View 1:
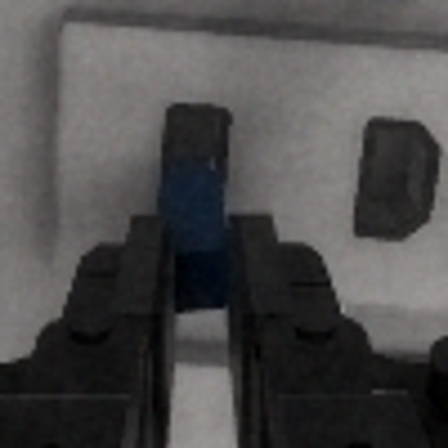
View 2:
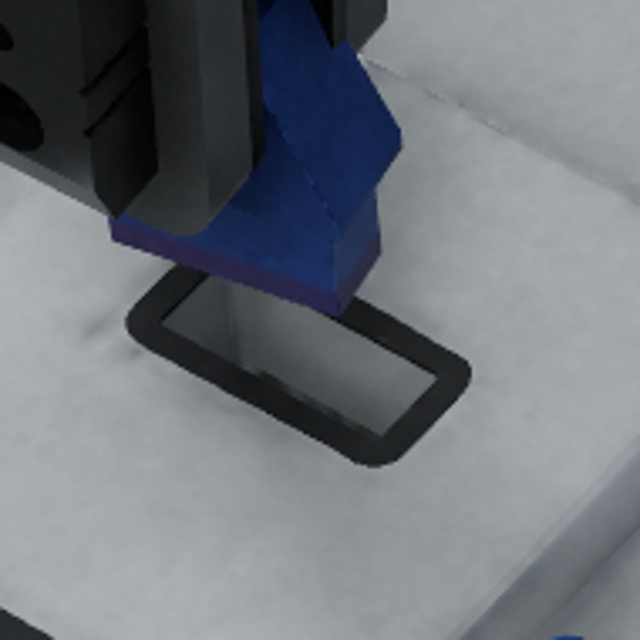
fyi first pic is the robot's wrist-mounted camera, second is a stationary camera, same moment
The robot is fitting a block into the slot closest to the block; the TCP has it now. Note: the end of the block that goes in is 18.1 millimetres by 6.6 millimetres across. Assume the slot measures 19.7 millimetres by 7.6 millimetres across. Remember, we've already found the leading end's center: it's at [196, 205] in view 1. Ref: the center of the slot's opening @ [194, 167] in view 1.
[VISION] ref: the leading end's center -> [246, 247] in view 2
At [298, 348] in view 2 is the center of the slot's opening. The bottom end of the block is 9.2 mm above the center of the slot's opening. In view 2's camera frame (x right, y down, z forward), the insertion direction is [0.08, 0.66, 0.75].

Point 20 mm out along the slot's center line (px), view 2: [275, 156]
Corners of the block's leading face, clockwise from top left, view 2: [154, 176], [383, 252], [340, 319], [110, 242]
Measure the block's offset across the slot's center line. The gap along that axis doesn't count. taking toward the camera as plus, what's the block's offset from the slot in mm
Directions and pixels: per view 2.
-1.8 mm
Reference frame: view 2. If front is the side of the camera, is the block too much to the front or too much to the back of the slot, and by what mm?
Too much to the back, 1.8 mm.
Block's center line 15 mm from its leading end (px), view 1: [198, 244]
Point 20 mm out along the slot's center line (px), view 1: [194, 214]
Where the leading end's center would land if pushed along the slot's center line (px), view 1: [196, 184]
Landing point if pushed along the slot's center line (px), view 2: [257, 334]
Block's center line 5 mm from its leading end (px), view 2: [239, 200]
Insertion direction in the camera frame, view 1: [-0.03, -0.30, 0.95]
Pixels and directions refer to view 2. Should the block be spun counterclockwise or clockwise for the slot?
Clockwise
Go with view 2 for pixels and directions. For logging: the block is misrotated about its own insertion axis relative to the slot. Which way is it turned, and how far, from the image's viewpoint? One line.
counterclockwise 11 degrees
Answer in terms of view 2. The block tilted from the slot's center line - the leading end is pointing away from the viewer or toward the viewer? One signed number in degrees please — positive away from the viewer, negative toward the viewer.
1
